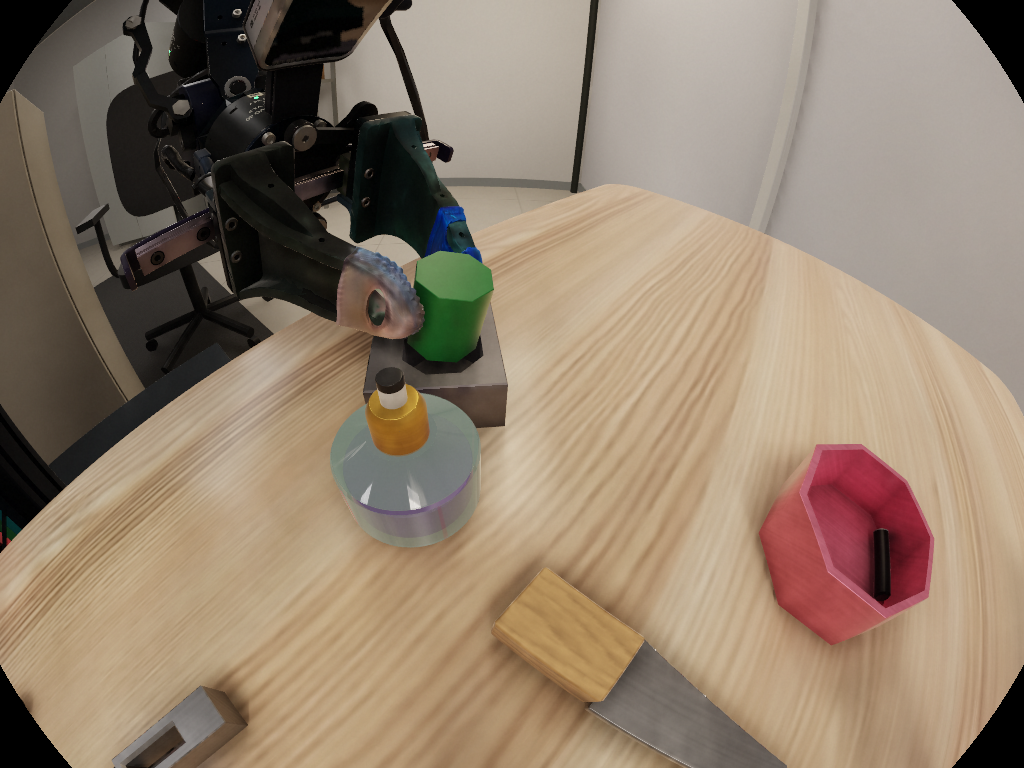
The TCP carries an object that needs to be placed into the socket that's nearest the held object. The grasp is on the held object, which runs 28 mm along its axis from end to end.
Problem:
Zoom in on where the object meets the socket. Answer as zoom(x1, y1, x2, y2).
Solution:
zoom(330, 210, 510, 390)
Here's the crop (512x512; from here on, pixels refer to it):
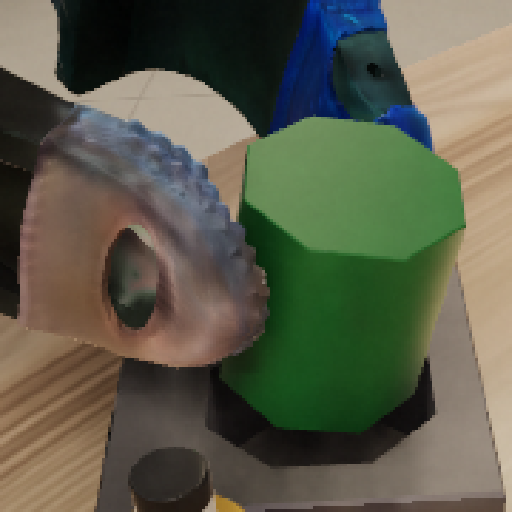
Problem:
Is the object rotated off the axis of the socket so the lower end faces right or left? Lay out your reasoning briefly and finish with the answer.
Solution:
Lower end at (317, 358)
20 mm back along its center line: (343, 237)
If it were straight, that would be at (310, 217)
The difference has a component of 31.6 px right
At about 8.79 px/mm, that's 31.6 / 8.79 = 3.6 mm
Its top leans asin(3.6 / 20) = 10° that way, so its lower end points left
So: Left
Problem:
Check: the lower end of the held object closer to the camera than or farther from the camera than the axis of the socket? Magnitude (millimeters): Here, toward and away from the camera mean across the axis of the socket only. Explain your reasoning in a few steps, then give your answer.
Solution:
Lower end at (317, 358), socket at (319, 390)
Gap along the axis ≈ 5.3 mm
Pushed straight in, it lands at (319, 391)
Its miss has a component of 0.9 px closer to the camera
Scale that way ≈ 4.78 px/mm
Offset = 0.9 / 4.78 = 0.2 mm
So: Closer, 0.2 mm
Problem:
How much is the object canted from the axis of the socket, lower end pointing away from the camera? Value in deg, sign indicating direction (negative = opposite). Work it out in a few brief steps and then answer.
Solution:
If it were straight, the object would be seen about 54° from end-on
It's seen about 44° from end-on
Its top leans 54 - 44 = 10° closer to the camera, so its lower end points farther from the camera
So: 10
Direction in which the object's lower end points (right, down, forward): [-0.27, 0.59, 0.76]
